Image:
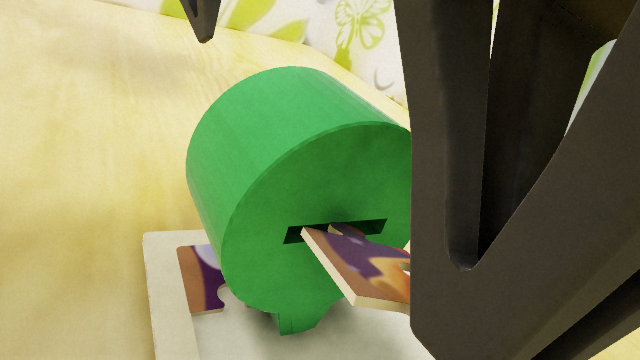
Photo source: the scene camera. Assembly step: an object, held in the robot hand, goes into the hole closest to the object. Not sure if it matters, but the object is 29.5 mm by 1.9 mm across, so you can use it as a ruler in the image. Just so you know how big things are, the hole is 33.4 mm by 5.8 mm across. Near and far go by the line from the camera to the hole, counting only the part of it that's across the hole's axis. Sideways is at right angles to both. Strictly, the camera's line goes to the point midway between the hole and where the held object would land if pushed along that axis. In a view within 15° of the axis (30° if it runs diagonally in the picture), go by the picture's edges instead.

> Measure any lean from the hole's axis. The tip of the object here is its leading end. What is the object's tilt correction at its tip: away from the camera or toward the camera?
The tip needs 20° toward the camera.

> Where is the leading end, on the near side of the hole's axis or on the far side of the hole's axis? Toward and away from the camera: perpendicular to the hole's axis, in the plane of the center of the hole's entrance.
near side

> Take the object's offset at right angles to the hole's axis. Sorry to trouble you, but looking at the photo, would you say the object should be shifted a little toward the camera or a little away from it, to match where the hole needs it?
away

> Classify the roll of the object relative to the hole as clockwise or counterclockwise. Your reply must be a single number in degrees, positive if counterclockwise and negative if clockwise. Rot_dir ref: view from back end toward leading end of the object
-11

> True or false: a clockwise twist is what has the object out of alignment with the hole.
True

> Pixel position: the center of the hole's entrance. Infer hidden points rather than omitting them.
[339, 230]

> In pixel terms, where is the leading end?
[339, 226]

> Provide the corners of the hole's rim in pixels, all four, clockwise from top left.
[288, 226], [387, 218], [380, 233], [282, 244]

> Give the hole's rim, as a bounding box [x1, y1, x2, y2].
[282, 218, 387, 244]

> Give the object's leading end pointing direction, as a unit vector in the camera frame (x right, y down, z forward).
[-0.33, -0.27, 0.90]

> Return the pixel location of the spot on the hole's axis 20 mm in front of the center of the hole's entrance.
[380, 282]

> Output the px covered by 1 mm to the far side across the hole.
2.2

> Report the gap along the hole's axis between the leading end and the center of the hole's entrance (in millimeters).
1.5 mm

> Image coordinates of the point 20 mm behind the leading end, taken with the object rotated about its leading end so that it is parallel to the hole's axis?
[382, 279]

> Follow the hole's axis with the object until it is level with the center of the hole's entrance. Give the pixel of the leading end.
[336, 222]

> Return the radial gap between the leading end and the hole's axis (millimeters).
3.4 mm
